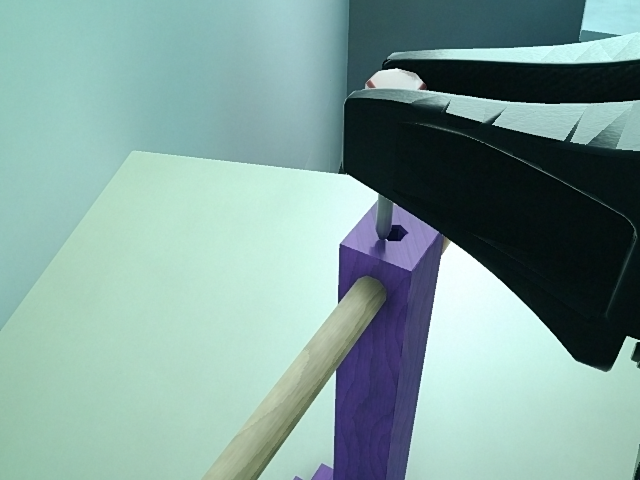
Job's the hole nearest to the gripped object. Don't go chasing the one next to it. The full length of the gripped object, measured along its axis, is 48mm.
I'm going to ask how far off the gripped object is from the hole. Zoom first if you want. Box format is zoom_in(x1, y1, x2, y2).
zoom_in(320, 170, 420, 270)
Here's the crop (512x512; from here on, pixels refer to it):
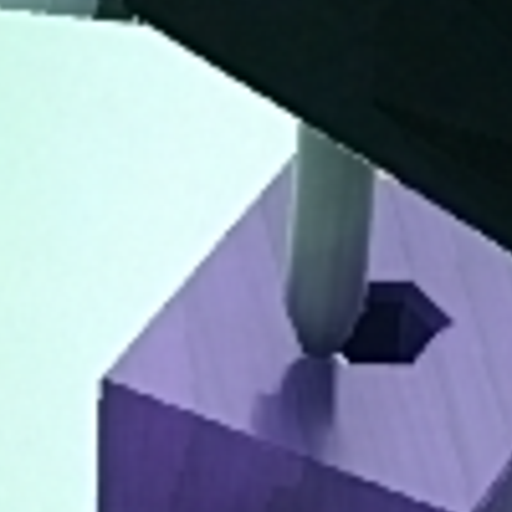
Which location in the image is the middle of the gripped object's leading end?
[319, 348]
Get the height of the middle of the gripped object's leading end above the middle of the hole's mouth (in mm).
0.5 mm
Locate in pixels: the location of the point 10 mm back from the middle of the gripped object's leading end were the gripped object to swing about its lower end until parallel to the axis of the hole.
[331, 203]
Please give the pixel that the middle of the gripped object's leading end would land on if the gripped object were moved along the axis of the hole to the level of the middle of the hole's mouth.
[319, 355]
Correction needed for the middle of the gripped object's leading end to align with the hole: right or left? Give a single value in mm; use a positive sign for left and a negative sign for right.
-3.0
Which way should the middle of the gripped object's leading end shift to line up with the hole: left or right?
right
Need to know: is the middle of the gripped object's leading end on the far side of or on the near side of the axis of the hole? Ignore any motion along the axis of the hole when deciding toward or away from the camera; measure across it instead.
near side
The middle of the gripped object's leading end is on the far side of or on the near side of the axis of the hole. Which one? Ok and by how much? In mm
near side, 3.2 mm
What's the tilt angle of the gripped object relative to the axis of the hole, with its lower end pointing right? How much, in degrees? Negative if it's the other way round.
0
